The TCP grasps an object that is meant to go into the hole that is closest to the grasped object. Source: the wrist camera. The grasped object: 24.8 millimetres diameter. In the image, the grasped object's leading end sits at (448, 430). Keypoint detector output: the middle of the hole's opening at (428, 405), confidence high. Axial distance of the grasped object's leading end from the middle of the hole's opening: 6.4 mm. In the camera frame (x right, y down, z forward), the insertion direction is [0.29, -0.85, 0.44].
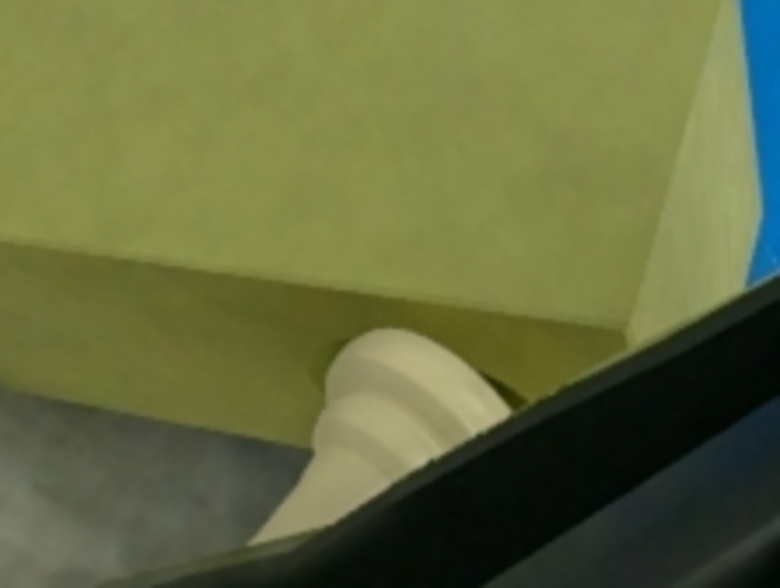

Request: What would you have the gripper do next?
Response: Swing the object's rear end 25 deg right and 9 deg to the far side, pivoting on its leading end. Move the object 2.7 mm left and 12.0 mm to the far side. Then guide it straight in.
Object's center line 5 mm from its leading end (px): (413, 462)
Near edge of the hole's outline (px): (444, 355)
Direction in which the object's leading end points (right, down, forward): [0.64, -0.56, 0.52]
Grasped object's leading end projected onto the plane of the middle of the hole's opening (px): (468, 372)
